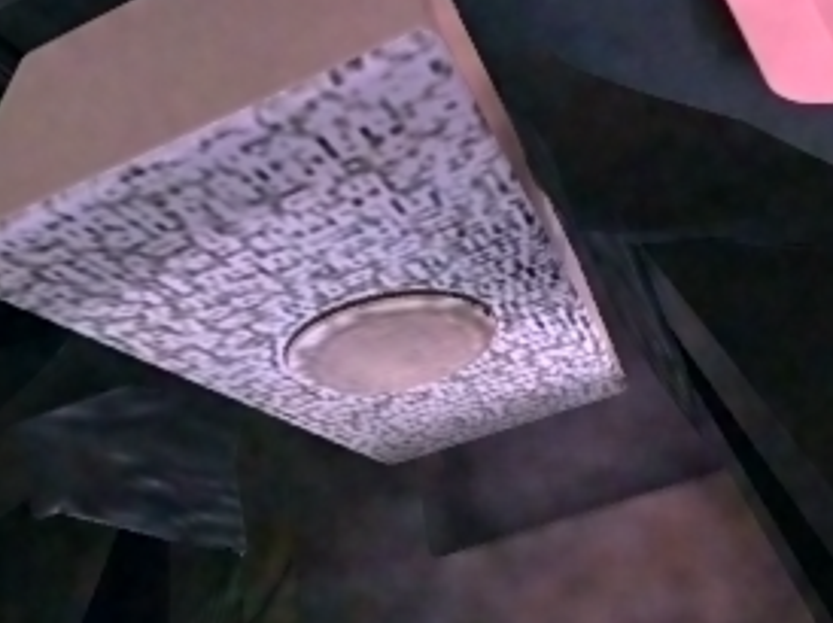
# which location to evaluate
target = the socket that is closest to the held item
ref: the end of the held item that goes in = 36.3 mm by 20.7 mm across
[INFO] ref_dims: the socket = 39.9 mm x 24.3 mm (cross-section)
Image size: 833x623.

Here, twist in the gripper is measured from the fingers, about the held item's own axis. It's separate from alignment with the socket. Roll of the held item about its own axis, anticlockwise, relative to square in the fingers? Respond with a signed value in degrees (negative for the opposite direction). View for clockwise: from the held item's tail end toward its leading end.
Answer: -2
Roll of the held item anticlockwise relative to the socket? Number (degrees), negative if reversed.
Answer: -1
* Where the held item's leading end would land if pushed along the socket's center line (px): (490, 360)
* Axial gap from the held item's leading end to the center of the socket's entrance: 1.4 mm
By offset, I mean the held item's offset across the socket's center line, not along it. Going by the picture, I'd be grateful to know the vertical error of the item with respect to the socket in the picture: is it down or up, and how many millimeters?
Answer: Up, 8.3 mm
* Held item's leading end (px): (487, 357)
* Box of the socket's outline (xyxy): [402, 286, 730, 560]
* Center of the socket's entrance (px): (542, 414)
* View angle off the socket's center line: 19 degrees
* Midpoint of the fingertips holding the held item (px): (356, 171)
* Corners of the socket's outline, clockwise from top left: (402, 374), (640, 286), (730, 467), (430, 560)
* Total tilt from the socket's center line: 1 degree
